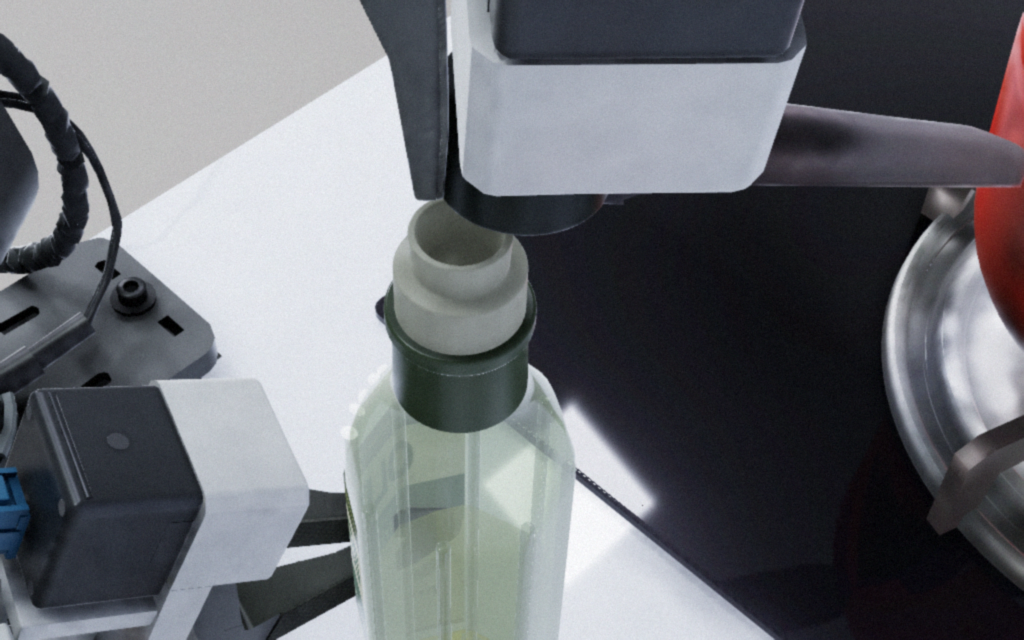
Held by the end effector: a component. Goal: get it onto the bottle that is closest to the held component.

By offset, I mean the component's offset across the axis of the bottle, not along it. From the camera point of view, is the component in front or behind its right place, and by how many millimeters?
Behind, 5.1 mm
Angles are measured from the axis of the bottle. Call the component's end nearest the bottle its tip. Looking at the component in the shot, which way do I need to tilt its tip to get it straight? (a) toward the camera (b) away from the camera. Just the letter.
b
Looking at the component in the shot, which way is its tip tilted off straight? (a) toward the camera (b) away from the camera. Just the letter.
a
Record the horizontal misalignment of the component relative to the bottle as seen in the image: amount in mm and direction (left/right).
10.7 mm right
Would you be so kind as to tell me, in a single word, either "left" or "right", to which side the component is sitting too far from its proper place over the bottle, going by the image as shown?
right
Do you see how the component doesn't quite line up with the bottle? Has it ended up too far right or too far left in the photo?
It's ended up too far right.
